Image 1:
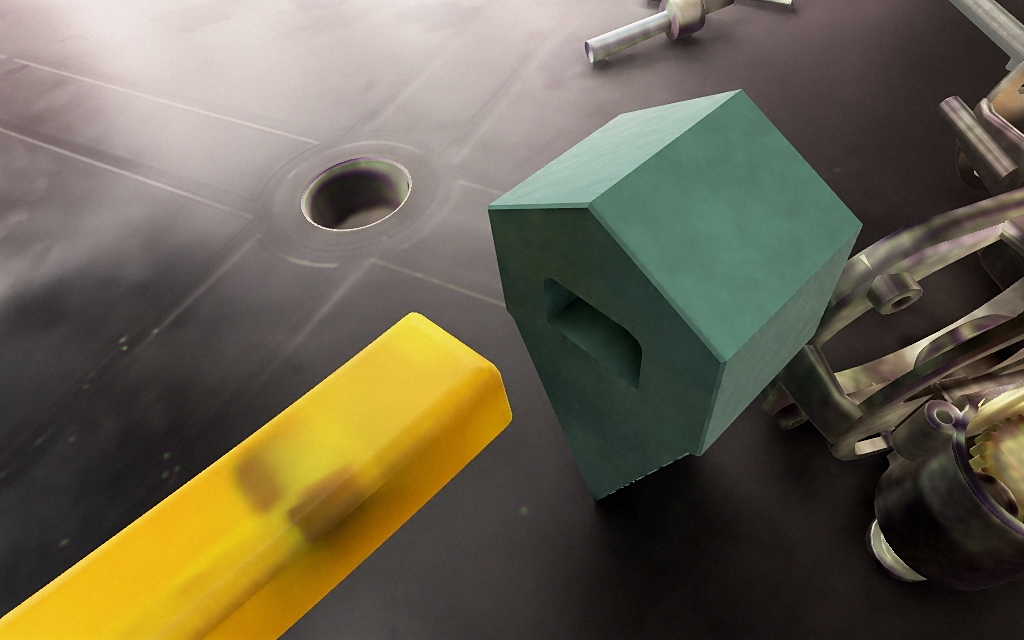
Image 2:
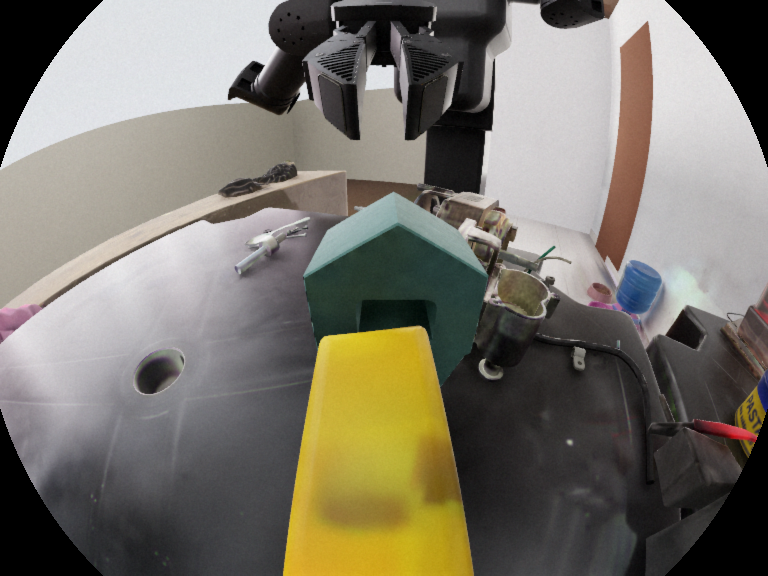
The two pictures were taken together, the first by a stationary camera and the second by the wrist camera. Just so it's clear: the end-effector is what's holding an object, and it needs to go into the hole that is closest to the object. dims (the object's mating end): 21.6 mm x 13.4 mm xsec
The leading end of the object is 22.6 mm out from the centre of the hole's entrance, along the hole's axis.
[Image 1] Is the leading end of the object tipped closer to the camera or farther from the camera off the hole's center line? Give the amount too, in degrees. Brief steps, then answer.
Leading end at (467, 358)
50 mm back along its center line: (163, 596)
If it were straight, that would be at (166, 598)
The difference has a component of 1.6 px closer to the camera
At about 2.54 px/mm, that's 1.6 / 2.54 = 0.6 mm
Its tail end leans asin(0.6 / 50) = 1° that way, so its leading end points farther from the camera
Final answer: 1° farther
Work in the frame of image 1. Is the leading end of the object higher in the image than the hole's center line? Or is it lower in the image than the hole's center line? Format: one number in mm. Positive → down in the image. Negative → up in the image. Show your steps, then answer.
Leading end at (467, 358), hole at (590, 330)
Gap along the axis ≈ 22.6 mm
Pushed straight in, it lands at (568, 277)
Its miss has a component of 54.5 px up in the image
Scale that way ≈ 5.78 px/mm
Offset = 54.5 / 5.78 = 9.4 mm
Final answer: -9.4
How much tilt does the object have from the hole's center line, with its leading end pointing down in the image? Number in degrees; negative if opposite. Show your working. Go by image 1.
Leading end at (467, 358)
50 mm back along its center line: (163, 596)
If it were straight, that would be at (166, 598)
The difference has a component of 2.3 px up in the image
At about 7.96 px/mm, that's 2.3 / 7.96 = 0.3 mm
Its tail end leans asin(0.3 / 50) = 0° that way
Final answer: 0
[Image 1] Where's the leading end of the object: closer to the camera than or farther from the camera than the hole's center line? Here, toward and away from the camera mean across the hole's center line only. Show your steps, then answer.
Image 1: leading end at (467, 358), hole at (590, 330)
Image 2: leading end at (376, 349), hole at (396, 320)
Let g be the gap along the axis, d the offset away from image 1's camera, and s the offset downward in image 1
s ≈ -9.4 mm
In image 1 it looks 17.2 mm out along the axis: 0.9 g + 0.44 d + 0.02 s = 17.2
In image 2 it looks -4.2 mm across the axis (right is positive): -0.56 d + 0.83 s = -4.2
Solving: g = 22.5 mm, d = -6.4 mm
Final answer: closer
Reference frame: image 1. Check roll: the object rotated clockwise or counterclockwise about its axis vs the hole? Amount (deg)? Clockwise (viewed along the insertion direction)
6° counterclockwise
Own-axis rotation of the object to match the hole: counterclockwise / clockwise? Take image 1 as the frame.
clockwise
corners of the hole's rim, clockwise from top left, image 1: (541, 270), (643, 340), (638, 390), (547, 322)
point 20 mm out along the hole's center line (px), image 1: (507, 401)
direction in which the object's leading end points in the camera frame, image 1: [0.73, -0.57, 0.37]
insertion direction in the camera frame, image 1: [0.73, -0.58, 0.36]
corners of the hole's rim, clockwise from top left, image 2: (354, 299), (438, 299), (432, 339), (357, 339)
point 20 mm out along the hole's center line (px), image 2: (398, 373)
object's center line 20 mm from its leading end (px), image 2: (373, 438)
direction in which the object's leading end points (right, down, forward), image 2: [0.00, -0.51, 0.86]
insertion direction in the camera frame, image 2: [0.00, -0.52, 0.85]
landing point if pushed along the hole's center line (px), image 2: (378, 290)
